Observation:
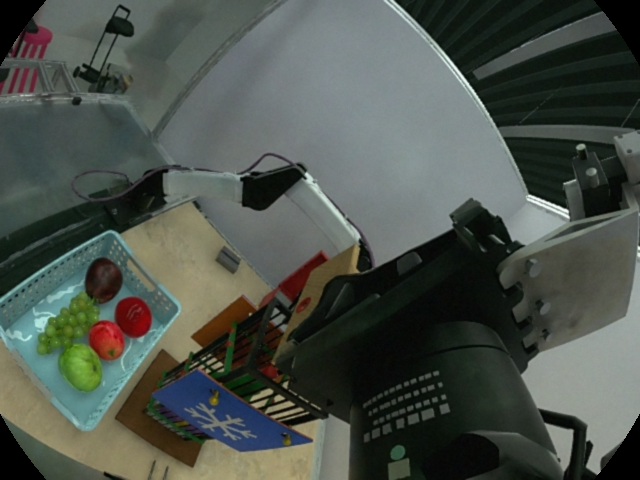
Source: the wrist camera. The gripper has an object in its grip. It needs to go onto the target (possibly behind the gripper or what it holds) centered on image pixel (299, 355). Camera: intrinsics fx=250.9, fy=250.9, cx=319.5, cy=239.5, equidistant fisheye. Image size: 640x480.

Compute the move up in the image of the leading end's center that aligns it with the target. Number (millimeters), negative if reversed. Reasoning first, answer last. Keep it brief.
Leading end at [336, 345], target at [299, 355]
Gap along the axis ≈ 37.7 mm
Pushed straight on, it lands at [306, 360]
Its miss has a component of 6.7 px down in the image
Scale that way ≈ 1.01 px/mm
Offset = 6.7 / 1.01 = 6.6 mm
=> 6.6
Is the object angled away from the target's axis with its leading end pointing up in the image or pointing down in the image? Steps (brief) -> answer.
Leading end at [336, 345]
10 mm back along its center line: [344, 342]
If it were straight, that would be at [344, 340]
The difference has a component of 1.3 px down in the image
At about 1.09 px/mm, that's 1.3 / 1.09 = 1.2 mm
Its back end leans asin(1.2 / 10) = 7° that way, so its leading end points up in the image
=> up
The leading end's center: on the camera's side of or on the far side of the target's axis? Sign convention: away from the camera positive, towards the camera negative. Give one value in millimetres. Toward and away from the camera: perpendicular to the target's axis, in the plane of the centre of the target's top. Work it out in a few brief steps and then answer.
Leading end at [336, 345], target at [299, 355]
Gap along the axis ≈ 37.7 mm
Pushed straight on, it lands at [306, 360]
Its miss has a component of 3.4 px away from the camera
Scale that way ≈ 0.6 px/mm
Offset = 3.4 / 0.6 = 5.7 mm
=> 5.7
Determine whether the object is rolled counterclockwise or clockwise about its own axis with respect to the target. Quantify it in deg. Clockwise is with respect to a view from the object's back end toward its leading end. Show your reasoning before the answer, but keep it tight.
Across its leading end, its midline runs from [294, 309] to [369, 371]
Matched to the target, that would run from [294, 309] to [369, 372]
So it's rolled about 0°
=> 0°
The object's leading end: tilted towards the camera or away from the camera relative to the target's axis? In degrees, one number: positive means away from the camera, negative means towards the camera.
10
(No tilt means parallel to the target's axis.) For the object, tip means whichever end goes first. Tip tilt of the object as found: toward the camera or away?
As found, the tip is tilted 10° away from the camera.
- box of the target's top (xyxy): [247, 295, 333, 418]
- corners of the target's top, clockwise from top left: [275, 295], [333, 347], [329, 418], [247, 366]
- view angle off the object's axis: 52°
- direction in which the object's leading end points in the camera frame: [-0.71, 0.50, 0.50]
